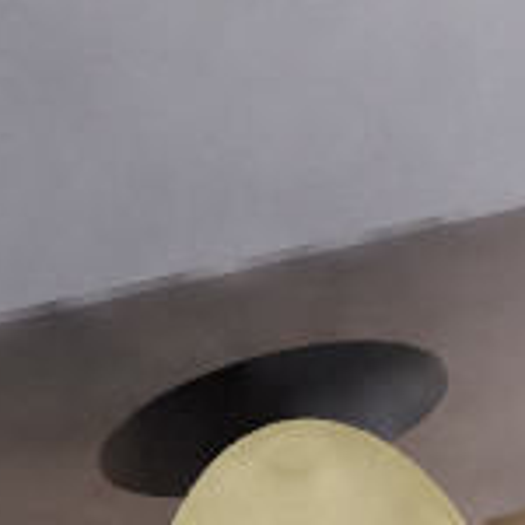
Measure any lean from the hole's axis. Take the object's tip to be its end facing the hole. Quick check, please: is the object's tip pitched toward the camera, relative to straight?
No

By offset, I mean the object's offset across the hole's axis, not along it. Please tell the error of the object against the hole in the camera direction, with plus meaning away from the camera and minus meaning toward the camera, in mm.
-4 mm
